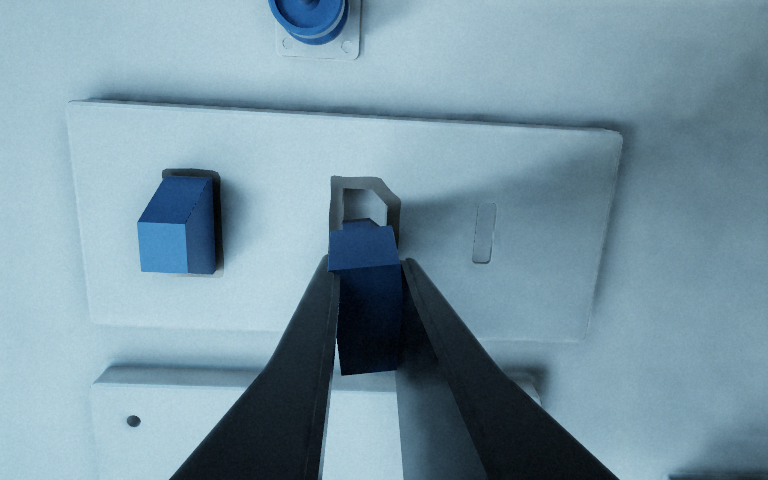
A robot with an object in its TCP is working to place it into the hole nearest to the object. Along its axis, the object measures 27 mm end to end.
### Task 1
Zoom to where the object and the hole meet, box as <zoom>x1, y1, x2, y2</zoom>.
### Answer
<zoom>280, 130, 510, 360</zoom>
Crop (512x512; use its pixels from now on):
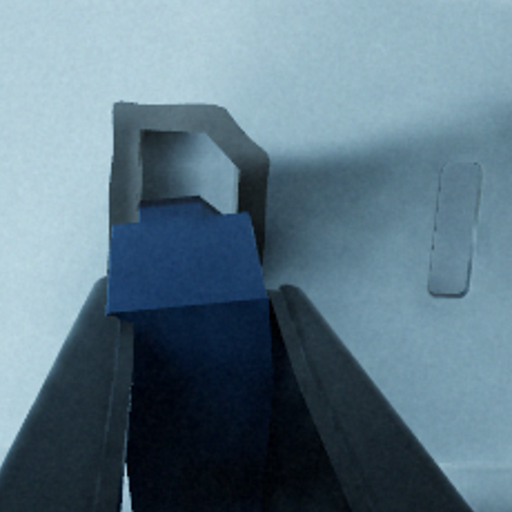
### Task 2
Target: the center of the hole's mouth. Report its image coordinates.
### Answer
[186, 223]
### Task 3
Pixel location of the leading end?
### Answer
[187, 276]
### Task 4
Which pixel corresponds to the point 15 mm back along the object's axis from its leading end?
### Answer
[193, 352]
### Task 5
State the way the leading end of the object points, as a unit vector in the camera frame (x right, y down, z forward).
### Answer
[-0.07, -0.41, 0.91]
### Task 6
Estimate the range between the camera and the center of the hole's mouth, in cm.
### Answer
11.2 cm
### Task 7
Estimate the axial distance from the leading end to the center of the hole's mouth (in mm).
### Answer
4.0
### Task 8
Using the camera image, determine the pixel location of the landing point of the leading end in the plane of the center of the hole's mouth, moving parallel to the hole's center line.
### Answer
[187, 263]
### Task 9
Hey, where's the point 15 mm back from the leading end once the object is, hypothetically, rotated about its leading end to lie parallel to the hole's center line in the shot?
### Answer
[186, 332]
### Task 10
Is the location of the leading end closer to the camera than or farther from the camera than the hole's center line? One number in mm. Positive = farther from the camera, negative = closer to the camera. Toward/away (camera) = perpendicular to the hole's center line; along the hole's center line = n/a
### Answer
4.2
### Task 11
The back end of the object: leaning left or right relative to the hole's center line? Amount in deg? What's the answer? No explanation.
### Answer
2 degrees right
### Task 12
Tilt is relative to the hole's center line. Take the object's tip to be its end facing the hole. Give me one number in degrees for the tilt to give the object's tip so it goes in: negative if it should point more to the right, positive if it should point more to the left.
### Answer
-2°
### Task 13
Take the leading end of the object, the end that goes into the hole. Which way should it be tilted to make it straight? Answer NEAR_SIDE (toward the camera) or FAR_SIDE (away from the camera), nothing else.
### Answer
FAR_SIDE
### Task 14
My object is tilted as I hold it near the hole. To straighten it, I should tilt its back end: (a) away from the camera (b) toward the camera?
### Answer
b
